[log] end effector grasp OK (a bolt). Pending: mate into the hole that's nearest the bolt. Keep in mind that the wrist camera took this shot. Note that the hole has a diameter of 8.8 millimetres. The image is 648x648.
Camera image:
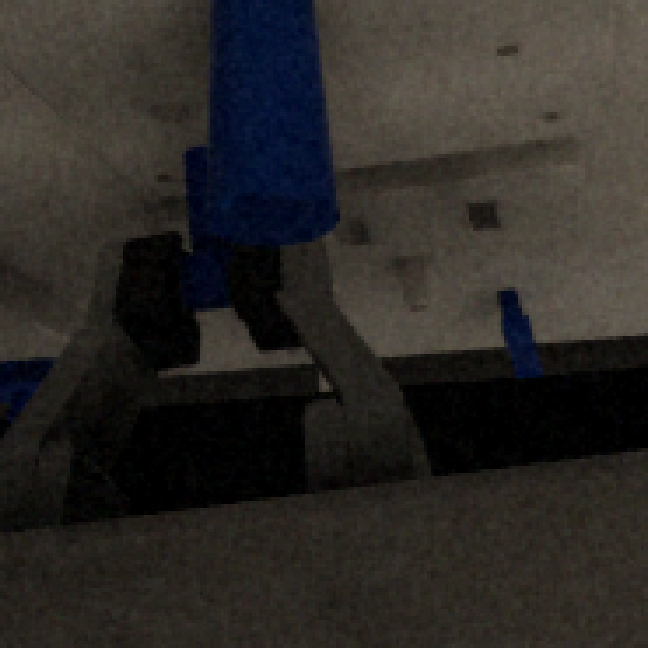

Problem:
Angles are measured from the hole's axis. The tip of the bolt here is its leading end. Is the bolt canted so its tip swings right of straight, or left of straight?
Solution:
Left
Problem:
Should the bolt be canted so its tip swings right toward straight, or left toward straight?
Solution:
Right
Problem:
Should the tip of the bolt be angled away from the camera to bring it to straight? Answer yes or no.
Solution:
yes
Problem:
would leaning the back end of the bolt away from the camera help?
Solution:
no
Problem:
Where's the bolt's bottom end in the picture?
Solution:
[202, 152]
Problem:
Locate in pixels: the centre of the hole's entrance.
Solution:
[168, 113]
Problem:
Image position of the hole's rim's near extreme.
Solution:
[168, 102]
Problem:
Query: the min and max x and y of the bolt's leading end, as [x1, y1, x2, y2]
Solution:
[183, 145, 222, 159]
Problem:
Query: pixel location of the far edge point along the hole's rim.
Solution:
[168, 123]
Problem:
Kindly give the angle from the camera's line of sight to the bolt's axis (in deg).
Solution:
70°
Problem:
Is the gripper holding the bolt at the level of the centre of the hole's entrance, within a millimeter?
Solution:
No
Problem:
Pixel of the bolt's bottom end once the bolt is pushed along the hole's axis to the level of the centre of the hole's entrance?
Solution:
[203, 118]
